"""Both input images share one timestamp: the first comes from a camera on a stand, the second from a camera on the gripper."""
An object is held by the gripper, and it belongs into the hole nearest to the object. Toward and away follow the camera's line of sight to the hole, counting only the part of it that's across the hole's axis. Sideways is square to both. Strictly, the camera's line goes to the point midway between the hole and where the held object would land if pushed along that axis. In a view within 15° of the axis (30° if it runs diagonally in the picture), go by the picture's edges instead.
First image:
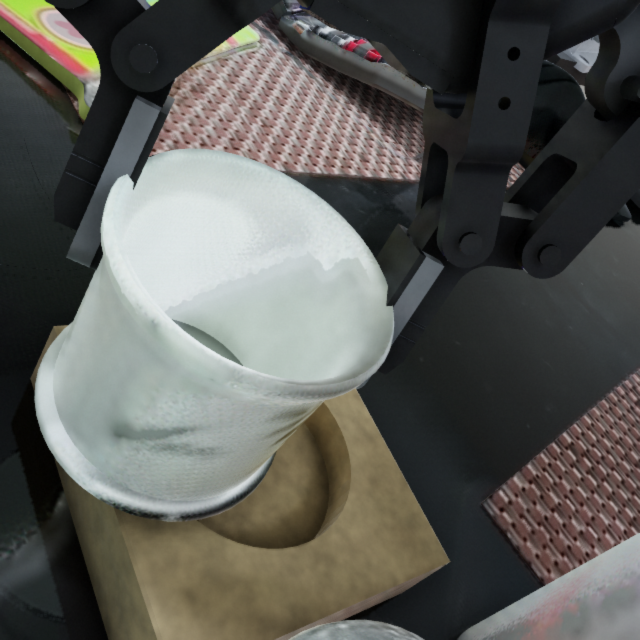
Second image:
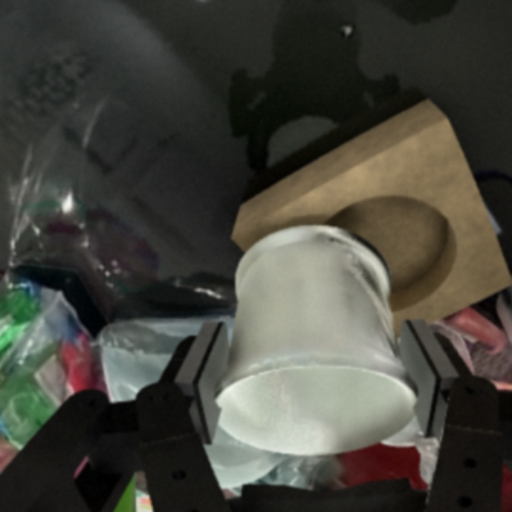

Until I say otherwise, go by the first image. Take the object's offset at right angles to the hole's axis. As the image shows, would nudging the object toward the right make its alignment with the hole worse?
No

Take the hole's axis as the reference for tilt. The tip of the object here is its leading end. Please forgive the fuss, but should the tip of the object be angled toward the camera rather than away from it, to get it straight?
Yes

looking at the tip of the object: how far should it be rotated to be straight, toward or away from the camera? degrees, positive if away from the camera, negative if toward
-2°

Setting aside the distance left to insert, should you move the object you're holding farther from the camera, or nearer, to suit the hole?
Farther

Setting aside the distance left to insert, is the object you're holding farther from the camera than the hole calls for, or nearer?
Nearer

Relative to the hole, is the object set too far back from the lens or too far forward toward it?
Too far forward toward the lens, 17 mm.
